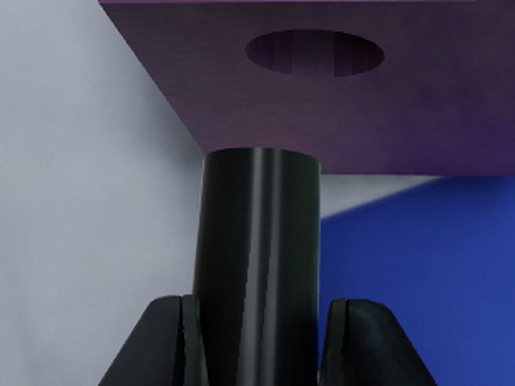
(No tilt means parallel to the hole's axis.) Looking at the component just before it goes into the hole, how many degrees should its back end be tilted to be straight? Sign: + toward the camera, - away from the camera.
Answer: +2°

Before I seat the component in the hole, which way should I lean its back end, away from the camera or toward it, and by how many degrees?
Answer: Toward the camera, by 2 degrees.

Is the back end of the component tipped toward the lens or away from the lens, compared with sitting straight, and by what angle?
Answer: Away from the lens, 2°

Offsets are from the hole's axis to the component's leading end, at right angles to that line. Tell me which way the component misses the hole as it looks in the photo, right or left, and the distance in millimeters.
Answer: Left, 3.7 millimeters
